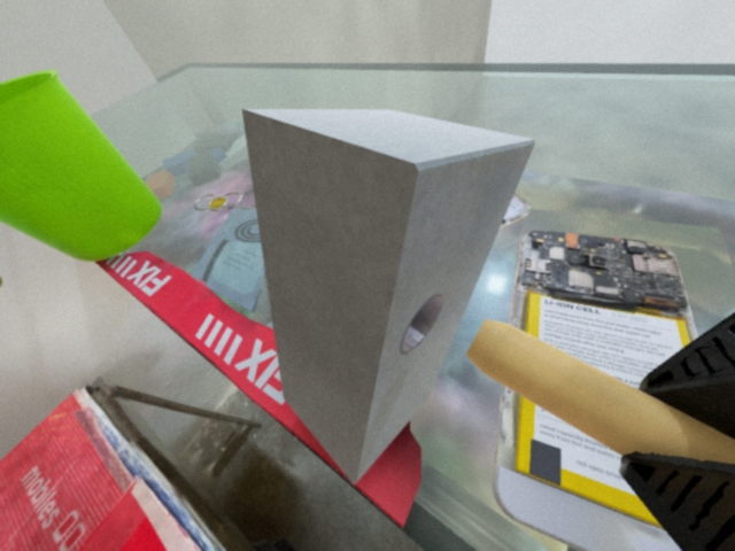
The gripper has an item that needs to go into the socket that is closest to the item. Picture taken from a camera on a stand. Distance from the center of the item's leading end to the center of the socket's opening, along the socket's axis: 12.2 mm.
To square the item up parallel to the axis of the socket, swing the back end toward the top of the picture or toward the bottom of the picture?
down

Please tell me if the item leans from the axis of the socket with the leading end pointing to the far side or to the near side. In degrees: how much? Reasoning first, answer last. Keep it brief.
If it were straight, the item would be seen about 83° from end-on
It's seen about 90° from end-on
Its back end leans 90 - 83 = 7° to the far side, so its leading end points to the near side
Answer: 7 degrees to the near side

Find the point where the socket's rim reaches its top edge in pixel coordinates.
(440, 297)

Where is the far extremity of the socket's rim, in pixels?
(430, 328)

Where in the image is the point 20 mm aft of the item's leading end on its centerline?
(565, 386)

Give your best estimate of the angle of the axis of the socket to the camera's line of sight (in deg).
74

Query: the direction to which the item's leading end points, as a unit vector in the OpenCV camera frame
[-0.80, -0.44, 0.41]

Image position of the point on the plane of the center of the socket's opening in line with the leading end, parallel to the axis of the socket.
(433, 310)
